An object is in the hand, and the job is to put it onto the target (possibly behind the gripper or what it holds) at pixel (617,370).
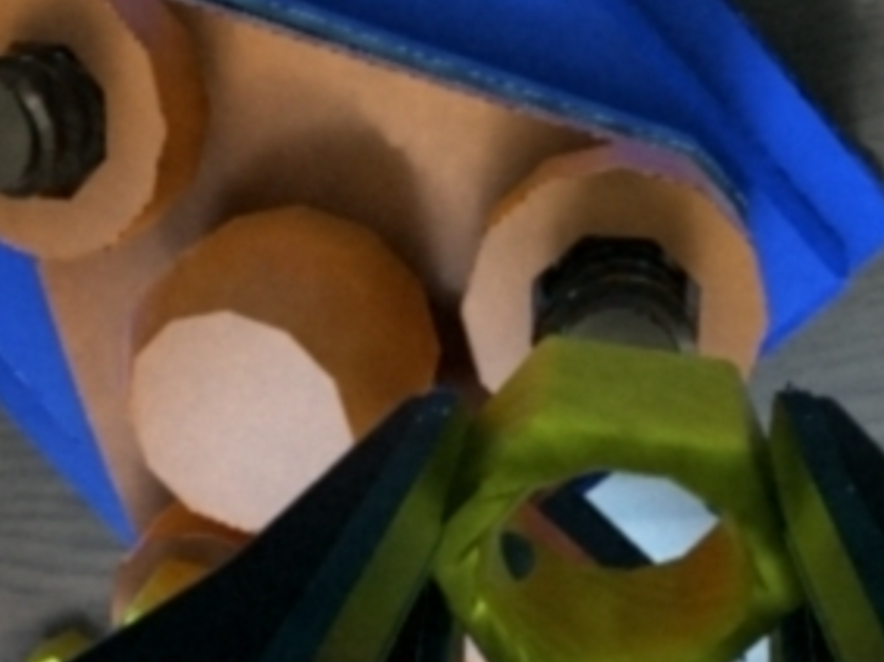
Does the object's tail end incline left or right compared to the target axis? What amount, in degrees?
2 degrees left
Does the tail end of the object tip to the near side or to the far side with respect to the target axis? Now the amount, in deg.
6 degrees to the far side
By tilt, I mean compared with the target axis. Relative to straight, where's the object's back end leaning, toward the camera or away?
It's leaning away from the camera.
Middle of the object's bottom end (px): x=617, y=478
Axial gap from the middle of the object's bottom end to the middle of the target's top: 28.1 mm
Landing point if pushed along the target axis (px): x=616, y=371
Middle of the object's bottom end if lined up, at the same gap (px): x=620, y=478
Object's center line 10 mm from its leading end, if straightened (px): x=618, y=531
